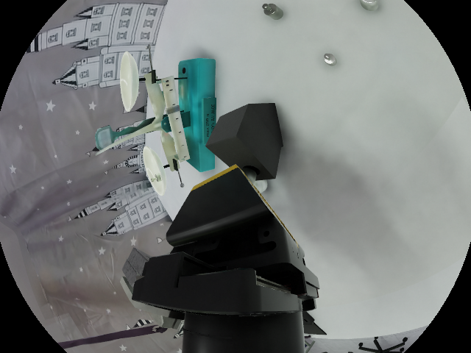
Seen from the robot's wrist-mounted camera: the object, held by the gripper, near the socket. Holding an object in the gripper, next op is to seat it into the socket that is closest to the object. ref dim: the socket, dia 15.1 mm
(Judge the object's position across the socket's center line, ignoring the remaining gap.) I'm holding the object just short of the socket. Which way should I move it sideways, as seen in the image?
Right.
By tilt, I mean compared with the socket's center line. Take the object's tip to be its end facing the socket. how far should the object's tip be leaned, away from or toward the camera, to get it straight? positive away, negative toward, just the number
-10°
